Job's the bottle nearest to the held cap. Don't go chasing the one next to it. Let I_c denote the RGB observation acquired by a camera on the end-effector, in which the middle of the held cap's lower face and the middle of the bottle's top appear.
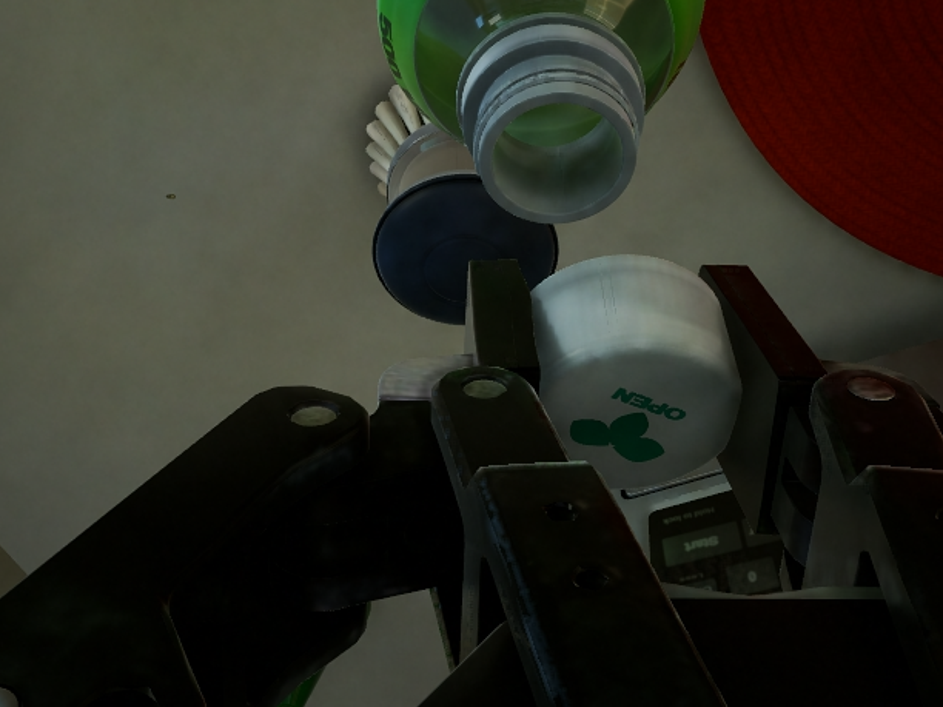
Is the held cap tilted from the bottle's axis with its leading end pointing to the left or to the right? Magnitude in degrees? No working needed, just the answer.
Left, 1 deg
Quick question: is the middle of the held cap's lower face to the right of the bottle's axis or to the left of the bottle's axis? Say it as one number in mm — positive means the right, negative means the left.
5.0
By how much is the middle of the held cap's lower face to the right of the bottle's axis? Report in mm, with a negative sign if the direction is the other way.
5.0
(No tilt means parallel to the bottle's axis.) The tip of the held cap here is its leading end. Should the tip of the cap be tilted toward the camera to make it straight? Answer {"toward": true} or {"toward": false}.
{"toward": false}
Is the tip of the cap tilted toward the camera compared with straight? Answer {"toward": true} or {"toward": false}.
{"toward": true}
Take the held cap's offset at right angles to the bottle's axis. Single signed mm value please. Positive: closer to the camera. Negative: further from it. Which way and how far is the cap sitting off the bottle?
-6.3
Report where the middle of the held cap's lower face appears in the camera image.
(613, 330)
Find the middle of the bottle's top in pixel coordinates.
(557, 161)
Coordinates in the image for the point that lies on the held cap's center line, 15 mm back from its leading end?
(628, 411)
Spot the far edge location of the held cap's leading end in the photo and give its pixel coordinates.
(621, 399)
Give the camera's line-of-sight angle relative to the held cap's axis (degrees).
46 deg
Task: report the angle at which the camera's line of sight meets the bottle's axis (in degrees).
33 deg
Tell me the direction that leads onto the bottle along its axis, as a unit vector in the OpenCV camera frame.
[0.03, -0.62, 0.78]
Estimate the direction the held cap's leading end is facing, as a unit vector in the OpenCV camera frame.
[-0.01, -0.68, 0.73]
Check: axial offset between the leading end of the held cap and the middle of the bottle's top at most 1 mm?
No
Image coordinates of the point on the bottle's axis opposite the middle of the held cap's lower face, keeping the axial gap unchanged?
(573, 300)
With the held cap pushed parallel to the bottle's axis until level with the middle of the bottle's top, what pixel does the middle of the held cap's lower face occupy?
(592, 189)
